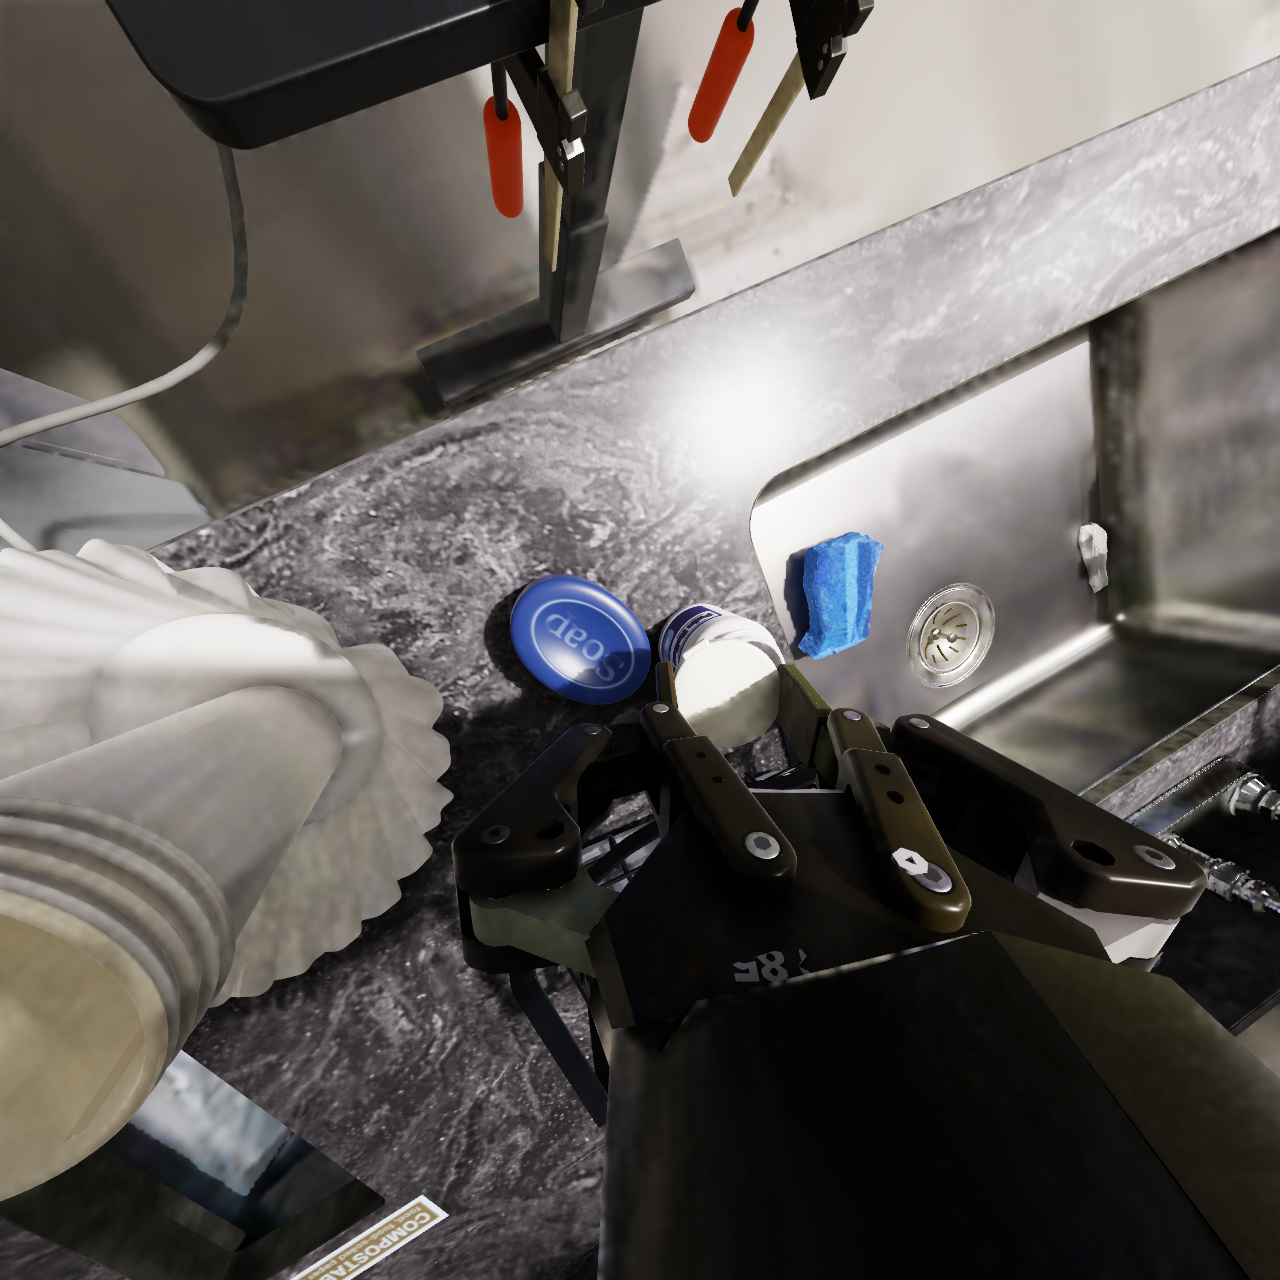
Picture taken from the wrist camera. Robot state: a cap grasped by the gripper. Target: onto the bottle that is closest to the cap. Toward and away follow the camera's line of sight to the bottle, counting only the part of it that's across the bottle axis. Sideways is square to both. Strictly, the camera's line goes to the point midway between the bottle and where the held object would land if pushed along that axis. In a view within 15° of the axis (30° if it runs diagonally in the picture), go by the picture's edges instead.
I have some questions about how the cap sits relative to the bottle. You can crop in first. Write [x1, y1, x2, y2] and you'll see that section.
[560, 520, 860, 820]
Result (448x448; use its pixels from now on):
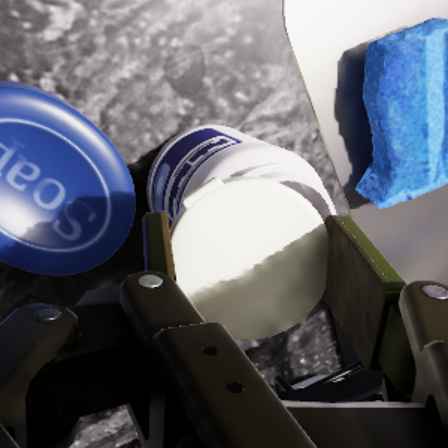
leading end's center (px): (244, 254)
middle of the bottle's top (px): (281, 236)
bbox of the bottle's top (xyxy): [223, 175, 337, 295]
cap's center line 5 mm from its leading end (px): (247, 259)
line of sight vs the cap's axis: 18.9°
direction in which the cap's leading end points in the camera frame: [0.00, -0.15, 0.99]
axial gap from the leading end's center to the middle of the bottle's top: 11 mm
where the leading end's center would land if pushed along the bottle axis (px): (227, 240)
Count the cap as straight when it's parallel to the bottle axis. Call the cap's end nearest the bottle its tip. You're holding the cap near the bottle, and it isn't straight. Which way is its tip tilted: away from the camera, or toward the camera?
away
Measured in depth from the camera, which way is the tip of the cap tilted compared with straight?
Away from the camera
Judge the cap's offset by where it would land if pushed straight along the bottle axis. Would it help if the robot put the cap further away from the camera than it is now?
Yes
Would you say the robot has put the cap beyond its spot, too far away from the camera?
No
